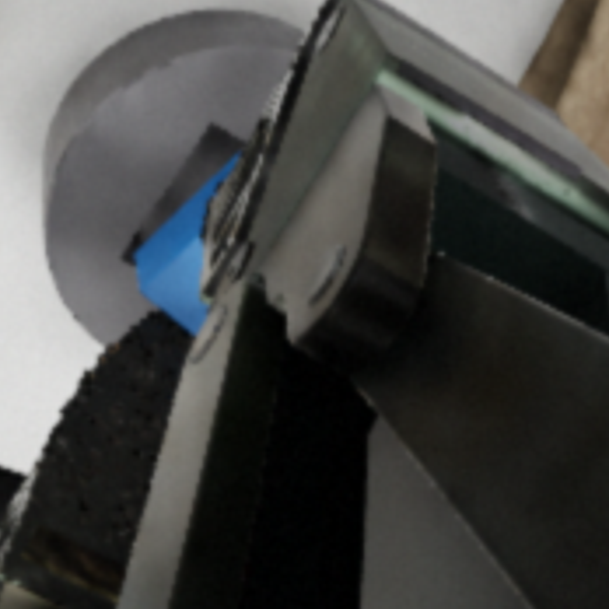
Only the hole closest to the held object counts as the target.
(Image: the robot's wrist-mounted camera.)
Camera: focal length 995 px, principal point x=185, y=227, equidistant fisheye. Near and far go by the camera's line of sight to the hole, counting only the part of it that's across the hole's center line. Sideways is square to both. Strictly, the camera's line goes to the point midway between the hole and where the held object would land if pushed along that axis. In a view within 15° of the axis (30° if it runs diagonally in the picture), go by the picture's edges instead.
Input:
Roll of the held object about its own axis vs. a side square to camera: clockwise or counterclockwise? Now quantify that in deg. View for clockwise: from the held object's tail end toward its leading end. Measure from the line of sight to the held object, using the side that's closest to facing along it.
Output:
Counterclockwise, 27 deg

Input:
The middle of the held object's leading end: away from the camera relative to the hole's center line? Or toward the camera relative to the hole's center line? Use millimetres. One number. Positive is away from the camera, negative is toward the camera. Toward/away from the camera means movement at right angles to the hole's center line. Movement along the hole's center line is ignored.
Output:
-1.5

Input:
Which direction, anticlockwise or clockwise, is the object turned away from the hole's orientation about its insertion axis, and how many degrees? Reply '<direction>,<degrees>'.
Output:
clockwise,12

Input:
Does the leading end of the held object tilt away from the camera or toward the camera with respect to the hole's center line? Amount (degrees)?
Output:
Away, 3 deg

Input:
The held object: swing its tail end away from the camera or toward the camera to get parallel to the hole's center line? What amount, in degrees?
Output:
Away, 3 deg

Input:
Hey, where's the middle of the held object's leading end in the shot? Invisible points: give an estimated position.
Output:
x=244, y=247

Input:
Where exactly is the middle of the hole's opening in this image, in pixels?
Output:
x=234, y=229

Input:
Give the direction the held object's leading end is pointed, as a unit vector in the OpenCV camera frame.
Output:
[-0.10, -0.43, 0.90]

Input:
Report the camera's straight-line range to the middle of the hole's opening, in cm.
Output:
16.0 cm

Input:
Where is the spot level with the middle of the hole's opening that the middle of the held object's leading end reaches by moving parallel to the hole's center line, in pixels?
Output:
x=233, y=220
